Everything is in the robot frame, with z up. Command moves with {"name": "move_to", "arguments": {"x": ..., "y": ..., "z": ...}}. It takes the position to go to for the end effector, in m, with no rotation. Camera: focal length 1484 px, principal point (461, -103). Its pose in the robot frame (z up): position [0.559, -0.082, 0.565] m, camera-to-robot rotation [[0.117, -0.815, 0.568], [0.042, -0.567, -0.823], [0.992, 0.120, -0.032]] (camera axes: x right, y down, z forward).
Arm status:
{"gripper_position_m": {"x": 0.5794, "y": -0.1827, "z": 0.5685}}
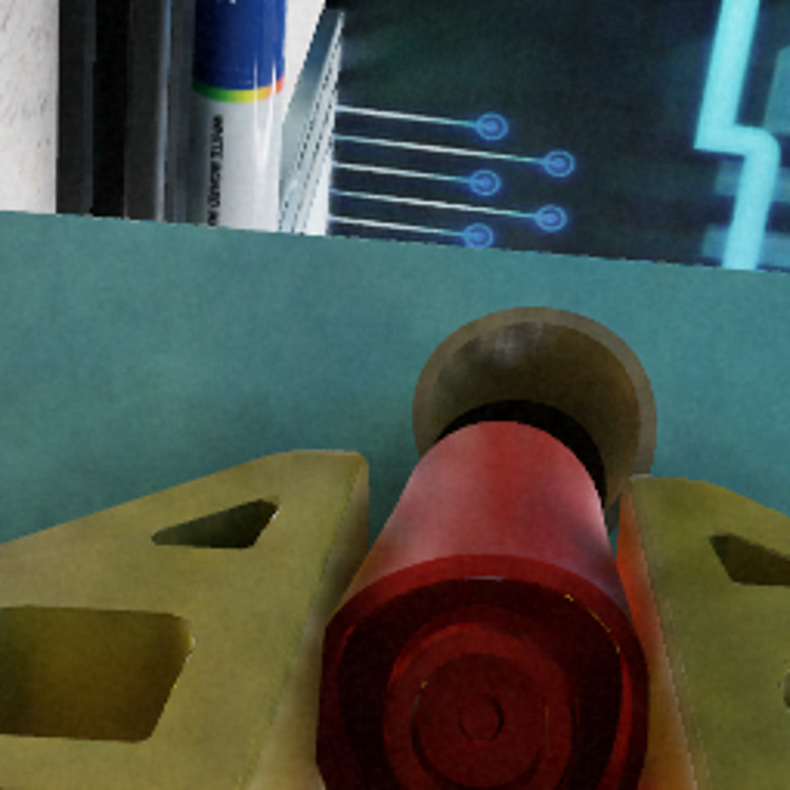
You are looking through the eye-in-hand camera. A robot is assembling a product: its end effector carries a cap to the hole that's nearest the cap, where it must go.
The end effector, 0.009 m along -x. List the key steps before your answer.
Now at {"x": 0.5794, "y": -0.1827, "z": 0.5685}
Move by {"x": -0.0090, "y": 0.0000, "z": 0.0000}
x: 0.5794 - 0.0090 = 0.5704
y: -0.1827 + 0.0000 = -0.1827
z: 0.5685 + 0.0000 = 0.5685
Final answer: {"name": "move_to", "arguments": {"x": 0.5704, "y": -0.1827, "z": 0.5685}}
